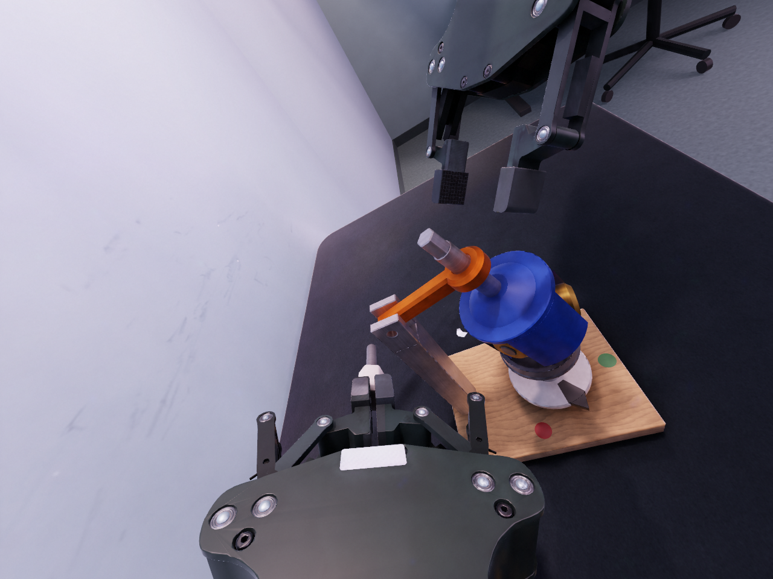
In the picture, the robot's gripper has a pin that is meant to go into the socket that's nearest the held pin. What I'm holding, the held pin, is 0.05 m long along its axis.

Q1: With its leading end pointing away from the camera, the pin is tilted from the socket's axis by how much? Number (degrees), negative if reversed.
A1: 26
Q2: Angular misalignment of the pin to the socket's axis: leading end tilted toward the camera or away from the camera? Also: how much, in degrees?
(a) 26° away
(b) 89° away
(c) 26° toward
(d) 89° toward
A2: a
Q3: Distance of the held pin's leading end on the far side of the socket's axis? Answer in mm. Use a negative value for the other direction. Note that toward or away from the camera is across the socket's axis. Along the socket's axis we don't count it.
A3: 8.8
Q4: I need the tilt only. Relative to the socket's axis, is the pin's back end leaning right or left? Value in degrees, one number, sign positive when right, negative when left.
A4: 0
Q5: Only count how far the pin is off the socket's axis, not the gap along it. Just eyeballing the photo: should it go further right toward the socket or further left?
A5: It should go further right.
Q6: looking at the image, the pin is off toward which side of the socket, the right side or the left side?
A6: the left side
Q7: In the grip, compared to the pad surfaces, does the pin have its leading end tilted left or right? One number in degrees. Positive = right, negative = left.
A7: 2
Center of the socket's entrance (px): (392, 334)
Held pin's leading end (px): (371, 347)
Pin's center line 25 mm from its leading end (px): (371, 370)
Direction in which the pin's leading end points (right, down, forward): [-0.04, -0.34, 0.94]
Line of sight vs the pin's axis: 31°
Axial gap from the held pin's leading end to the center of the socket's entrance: 3.0 mm
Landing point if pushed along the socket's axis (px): (371, 343)
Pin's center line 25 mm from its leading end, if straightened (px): (372, 383)
